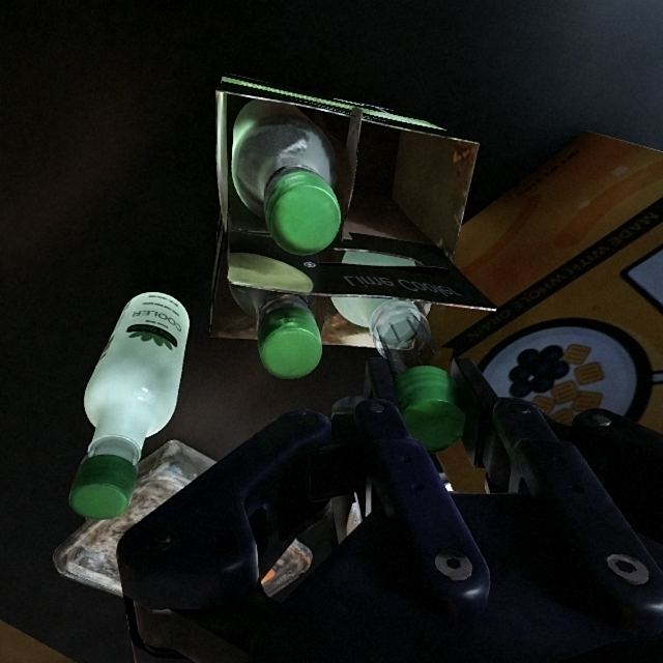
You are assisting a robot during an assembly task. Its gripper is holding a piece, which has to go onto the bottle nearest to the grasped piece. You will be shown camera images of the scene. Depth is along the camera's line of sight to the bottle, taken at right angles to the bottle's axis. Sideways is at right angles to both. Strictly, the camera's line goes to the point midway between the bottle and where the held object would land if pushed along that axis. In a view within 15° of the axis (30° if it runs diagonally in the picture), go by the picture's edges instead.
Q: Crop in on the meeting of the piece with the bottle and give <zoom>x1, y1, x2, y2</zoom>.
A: <zoom>310, 230, 510, 430</zoom>
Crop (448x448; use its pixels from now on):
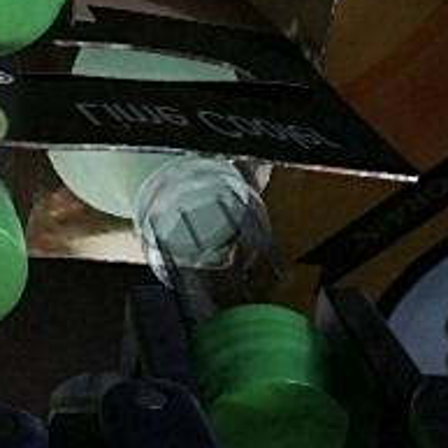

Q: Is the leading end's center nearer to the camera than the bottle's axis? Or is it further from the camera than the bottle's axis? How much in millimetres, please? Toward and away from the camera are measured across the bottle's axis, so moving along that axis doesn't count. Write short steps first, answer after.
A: Leading end at (247, 365), bottle at (231, 281)
Gap along the axis ≈ 30.6 mm
Pushed straight on, it lands at (194, 260)
Its miss has a component of 34.8 px nearer to the camera
Scale that way ≈ 4.32 px/mm
Offset = 34.8 / 4.32 = 8.1 mm
So: nearer, 8.1 mm

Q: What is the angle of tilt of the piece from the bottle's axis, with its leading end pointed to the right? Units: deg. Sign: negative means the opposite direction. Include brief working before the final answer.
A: Leading end at (247, 365)
10 mm back along its center line: (258, 409)
If it were straight, that would be at (269, 406)
The difference has a component of 10.4 px to the left
At about 6.72 px/mm, that's 10.4 / 6.72 = 1.5 mm
Its back end leans asin(1.5 / 10) = 9° that way, so its leading end points to the right
So: 9
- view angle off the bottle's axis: 39°
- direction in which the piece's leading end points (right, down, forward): [-0.01, -0.55, 0.83]
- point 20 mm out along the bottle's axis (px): (267, 346)
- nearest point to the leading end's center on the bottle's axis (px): (289, 386)
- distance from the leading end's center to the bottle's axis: 9.1 mm
